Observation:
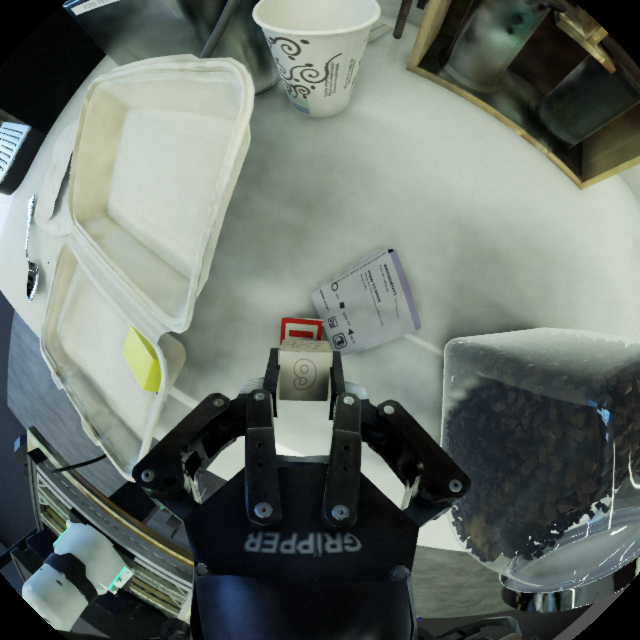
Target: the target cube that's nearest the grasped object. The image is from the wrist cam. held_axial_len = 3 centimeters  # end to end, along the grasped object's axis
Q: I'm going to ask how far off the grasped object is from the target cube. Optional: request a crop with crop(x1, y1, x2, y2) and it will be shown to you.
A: crop(250, 280, 400, 430)
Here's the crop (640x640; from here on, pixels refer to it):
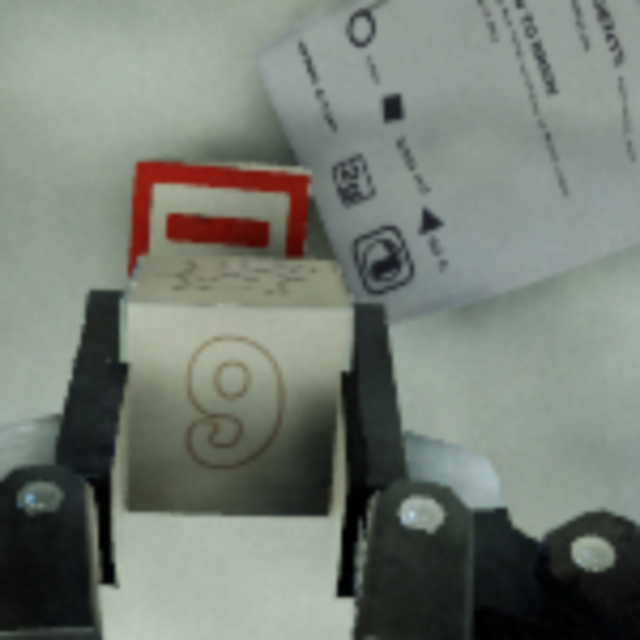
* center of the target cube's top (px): [215, 256]
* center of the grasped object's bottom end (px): [234, 350]
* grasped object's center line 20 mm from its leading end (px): [234, 390]
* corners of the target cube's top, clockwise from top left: [134, 159], [311, 173], [297, 352], [122, 337]
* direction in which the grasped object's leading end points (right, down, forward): [-0.05, -0.13, 0.99]
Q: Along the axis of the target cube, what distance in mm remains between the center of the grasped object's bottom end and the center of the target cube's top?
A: Unclear from nearly end-on: probably 6 to 27 mm. A look from the side would help.
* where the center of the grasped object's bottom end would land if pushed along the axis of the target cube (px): [240, 334]
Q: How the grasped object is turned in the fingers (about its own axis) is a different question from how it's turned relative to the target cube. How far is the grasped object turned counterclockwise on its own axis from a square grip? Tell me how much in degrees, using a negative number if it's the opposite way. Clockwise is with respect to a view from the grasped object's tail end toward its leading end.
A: 1
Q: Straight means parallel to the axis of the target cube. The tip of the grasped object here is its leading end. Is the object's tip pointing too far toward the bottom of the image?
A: No
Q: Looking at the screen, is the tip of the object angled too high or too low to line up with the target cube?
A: Too high
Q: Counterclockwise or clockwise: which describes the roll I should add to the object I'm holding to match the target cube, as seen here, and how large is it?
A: Clockwise, 2°.
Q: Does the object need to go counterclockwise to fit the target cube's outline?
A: No
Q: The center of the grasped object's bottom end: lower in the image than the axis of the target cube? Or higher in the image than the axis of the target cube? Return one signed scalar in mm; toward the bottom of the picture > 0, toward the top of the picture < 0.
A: 13.0
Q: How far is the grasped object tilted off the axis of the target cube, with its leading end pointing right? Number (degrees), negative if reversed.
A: -4
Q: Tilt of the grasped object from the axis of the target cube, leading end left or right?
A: left
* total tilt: 7°
